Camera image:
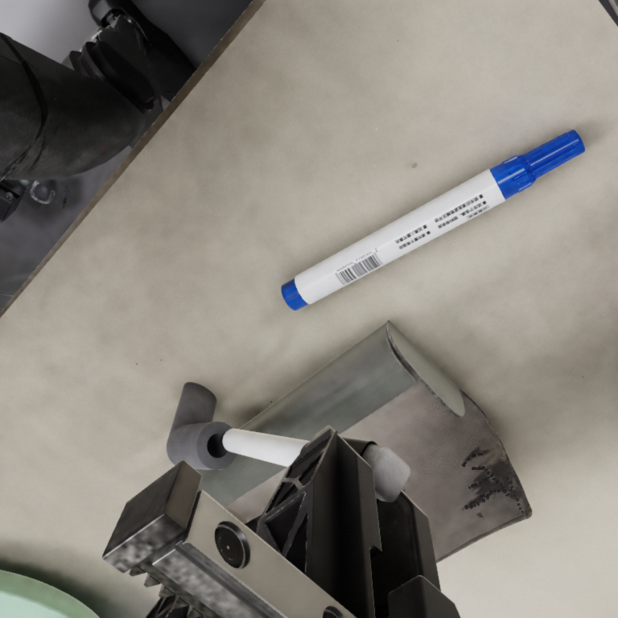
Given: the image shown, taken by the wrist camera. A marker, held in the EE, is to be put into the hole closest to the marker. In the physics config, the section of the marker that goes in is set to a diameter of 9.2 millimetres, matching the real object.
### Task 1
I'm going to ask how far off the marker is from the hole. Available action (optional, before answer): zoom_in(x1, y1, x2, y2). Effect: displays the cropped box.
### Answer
zoom_in(180, 380, 280, 480)
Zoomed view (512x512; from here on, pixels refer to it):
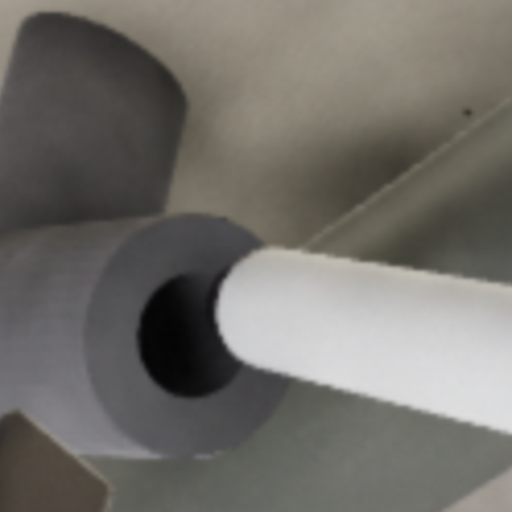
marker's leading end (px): (247, 302)
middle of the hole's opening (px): (194, 335)
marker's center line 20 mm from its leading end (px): (344, 323)
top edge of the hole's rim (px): (194, 272)
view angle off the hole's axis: 26 degrees
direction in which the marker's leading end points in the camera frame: [-0.48, 0.12, 0.87]
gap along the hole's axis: 2.7 mm
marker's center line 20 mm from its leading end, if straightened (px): (369, 297)
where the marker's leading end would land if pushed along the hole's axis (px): (231, 303)
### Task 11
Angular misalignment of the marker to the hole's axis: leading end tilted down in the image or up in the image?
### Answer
up
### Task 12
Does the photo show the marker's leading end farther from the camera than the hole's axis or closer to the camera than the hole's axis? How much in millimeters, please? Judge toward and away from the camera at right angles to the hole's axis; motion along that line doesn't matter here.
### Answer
3.3 mm farther
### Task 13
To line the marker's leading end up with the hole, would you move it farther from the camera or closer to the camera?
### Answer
closer
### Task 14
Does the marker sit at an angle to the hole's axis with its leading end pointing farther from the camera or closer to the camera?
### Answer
farther
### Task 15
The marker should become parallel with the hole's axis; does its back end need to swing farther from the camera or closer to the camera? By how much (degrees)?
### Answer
6 degrees farther
